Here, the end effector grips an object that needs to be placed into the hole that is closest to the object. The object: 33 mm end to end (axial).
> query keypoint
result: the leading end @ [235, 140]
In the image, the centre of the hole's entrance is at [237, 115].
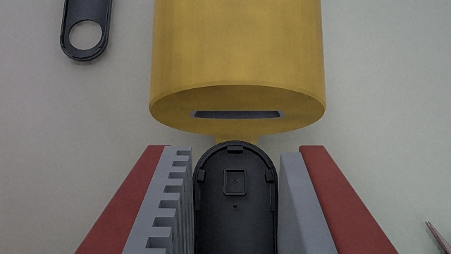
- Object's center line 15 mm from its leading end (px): [234, 230]
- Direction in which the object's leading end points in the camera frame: [0.01, -0.96, 0.29]
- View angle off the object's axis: 75 degrees
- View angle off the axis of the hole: 73 degrees
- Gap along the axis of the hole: 5.9 mm
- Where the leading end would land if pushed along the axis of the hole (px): [235, 107]
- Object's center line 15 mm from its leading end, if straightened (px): [235, 230]
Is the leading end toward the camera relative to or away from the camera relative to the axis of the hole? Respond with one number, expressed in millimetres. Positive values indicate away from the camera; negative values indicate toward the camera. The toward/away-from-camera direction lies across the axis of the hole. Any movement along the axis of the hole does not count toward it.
-4.6
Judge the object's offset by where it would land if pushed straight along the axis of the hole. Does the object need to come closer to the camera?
No.
